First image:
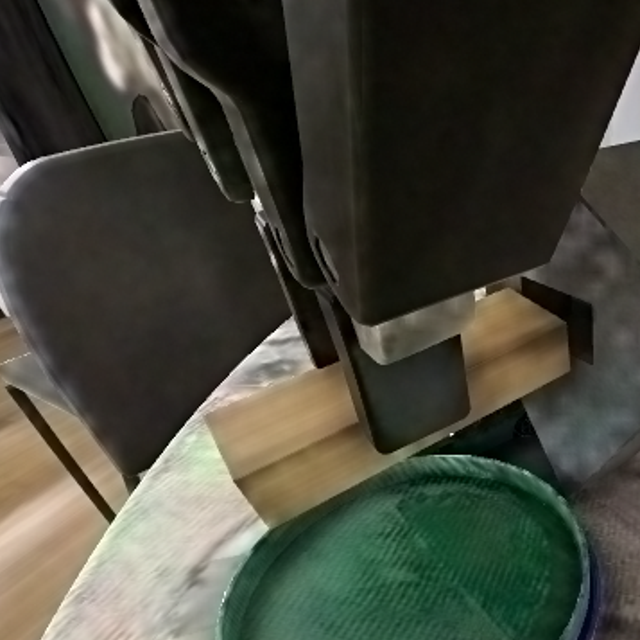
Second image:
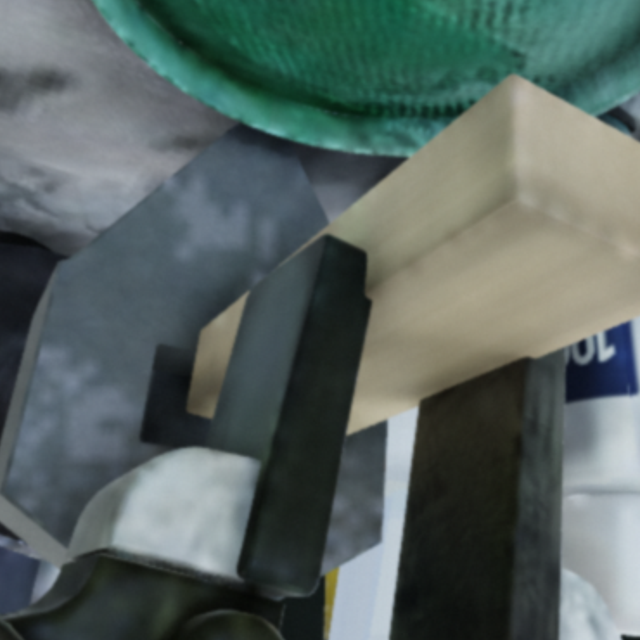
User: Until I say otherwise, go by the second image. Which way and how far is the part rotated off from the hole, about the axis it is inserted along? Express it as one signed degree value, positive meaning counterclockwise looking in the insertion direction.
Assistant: -3.0°
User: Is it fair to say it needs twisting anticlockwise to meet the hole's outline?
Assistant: Yes
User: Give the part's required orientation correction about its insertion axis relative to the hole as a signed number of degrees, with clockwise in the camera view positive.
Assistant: -3.0°
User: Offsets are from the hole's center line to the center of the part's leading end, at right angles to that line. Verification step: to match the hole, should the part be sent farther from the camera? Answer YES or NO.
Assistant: NO
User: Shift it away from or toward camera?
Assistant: Toward
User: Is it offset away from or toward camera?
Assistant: Away
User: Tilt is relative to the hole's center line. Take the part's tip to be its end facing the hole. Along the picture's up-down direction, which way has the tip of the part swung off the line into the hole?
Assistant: Downward
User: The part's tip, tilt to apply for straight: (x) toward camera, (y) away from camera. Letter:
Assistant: y
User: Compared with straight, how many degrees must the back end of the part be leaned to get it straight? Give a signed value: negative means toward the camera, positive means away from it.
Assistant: -6.3°
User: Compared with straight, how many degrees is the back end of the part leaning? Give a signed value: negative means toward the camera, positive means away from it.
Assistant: +6.3°
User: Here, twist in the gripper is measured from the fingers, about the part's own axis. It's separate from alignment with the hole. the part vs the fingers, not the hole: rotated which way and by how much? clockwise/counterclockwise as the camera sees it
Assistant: counterclockwise, 5.0°
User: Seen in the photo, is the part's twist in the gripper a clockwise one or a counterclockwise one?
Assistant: It's a counterclockwise twist.
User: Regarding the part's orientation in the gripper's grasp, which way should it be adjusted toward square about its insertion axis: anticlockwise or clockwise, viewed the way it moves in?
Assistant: Clockwise
